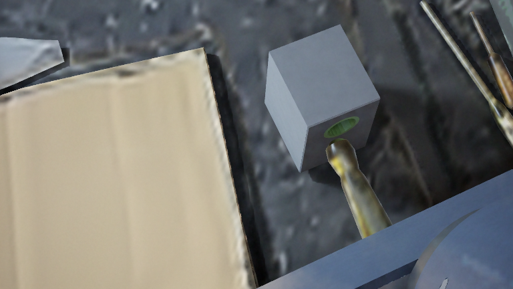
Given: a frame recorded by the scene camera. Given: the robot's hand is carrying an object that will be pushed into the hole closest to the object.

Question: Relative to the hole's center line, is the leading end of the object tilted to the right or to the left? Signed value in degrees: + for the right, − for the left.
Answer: 3.0
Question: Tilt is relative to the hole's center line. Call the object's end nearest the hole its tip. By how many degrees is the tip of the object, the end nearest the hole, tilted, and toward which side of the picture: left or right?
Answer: 3.0° to the right
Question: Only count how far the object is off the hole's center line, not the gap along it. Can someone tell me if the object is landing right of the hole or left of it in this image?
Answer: It's landing left of it.
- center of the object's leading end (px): x=335, y=140
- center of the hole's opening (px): x=341, y=127
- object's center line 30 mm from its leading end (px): x=366, y=210
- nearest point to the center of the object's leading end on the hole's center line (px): x=346, y=136
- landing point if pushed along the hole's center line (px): x=330, y=132
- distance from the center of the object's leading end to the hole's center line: 4.8 mm
